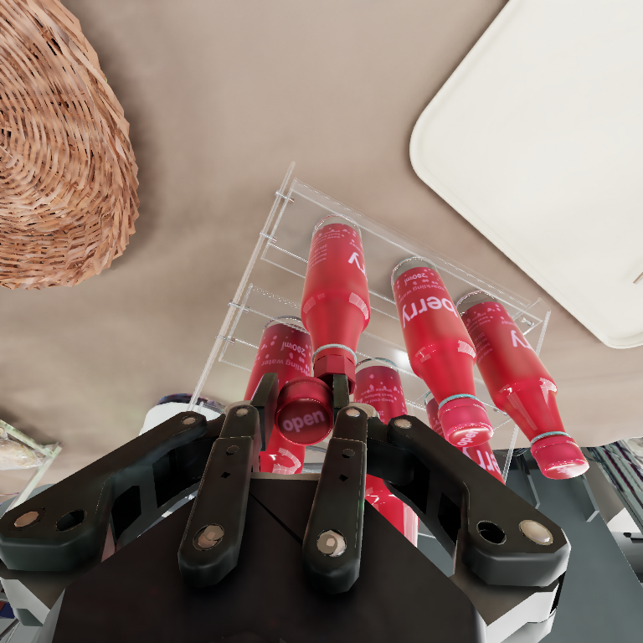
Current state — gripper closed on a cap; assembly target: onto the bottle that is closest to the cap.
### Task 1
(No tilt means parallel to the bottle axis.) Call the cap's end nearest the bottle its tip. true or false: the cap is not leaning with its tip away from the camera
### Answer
false
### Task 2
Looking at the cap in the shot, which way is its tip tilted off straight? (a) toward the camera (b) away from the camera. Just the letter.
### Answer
b
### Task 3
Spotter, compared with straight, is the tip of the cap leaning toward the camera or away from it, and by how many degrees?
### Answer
Away from the camera, 23°
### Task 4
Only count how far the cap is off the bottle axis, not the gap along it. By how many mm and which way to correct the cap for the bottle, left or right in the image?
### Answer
14 mm right
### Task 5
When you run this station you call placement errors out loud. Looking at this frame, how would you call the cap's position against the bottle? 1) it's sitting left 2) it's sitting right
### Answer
1
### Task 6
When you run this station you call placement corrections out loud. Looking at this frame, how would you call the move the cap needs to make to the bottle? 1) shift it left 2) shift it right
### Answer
2
